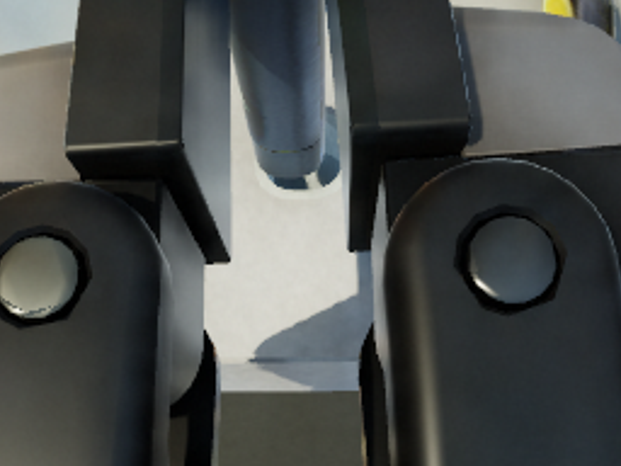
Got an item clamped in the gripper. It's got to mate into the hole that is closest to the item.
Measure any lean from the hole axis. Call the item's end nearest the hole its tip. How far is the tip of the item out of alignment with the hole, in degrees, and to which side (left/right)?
3 degrees, left

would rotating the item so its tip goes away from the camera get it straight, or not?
no

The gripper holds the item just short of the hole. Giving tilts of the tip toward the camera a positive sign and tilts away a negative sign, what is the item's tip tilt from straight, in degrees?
-3°

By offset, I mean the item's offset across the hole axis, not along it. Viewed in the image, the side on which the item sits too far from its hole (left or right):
Left

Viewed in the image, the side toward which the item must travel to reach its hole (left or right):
Right
